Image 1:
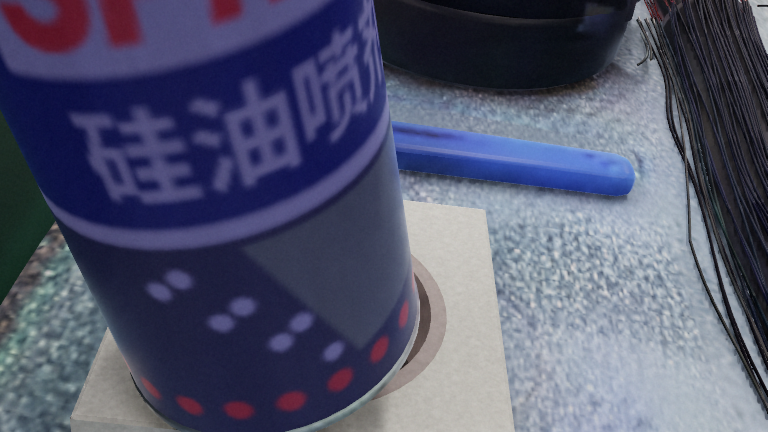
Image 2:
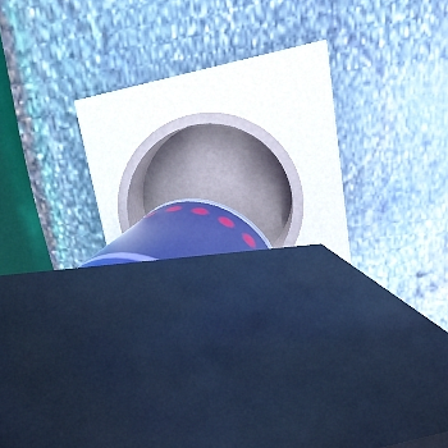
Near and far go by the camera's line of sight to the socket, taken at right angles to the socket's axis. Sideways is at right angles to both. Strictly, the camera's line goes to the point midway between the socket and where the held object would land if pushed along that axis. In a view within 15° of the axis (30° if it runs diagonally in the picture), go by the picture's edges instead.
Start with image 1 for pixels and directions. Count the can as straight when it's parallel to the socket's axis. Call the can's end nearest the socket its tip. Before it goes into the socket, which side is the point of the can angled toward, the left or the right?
It's angled toward the right.
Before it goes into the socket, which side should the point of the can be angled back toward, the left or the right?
It should be angled back toward the left.
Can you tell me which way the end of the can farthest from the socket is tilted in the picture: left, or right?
Left
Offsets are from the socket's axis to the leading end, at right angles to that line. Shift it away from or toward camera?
Away
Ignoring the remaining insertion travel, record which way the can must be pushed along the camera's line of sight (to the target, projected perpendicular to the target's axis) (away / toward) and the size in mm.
Away, 24.6 mm
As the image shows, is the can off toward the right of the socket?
No
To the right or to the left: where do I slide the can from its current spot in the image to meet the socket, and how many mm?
To the right, 6.3 mm
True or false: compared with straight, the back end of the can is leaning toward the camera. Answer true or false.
true
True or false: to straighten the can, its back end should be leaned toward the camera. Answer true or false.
false
